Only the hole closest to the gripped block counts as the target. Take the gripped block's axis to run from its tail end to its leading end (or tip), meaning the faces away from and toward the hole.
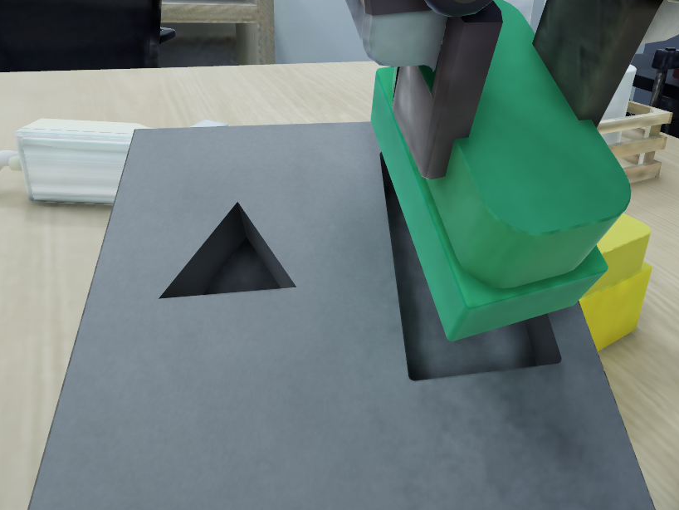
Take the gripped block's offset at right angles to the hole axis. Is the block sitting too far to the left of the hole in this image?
Yes

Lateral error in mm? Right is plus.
-2 mm

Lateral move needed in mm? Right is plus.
2 mm

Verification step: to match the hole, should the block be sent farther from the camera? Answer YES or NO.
NO

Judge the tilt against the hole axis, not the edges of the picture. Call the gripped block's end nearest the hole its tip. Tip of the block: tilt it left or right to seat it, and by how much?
Right by 3.8°

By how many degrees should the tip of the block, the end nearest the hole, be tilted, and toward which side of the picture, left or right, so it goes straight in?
3.8° to the right

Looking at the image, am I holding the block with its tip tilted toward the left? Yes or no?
Yes

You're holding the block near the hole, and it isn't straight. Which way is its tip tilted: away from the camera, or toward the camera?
away

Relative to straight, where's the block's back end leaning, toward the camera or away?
It's leaning toward the camera.

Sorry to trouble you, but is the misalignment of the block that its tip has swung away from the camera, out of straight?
Yes

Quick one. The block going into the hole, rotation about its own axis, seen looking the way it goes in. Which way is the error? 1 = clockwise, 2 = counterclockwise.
2

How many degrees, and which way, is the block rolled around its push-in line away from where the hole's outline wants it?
10.4° counterclockwise.
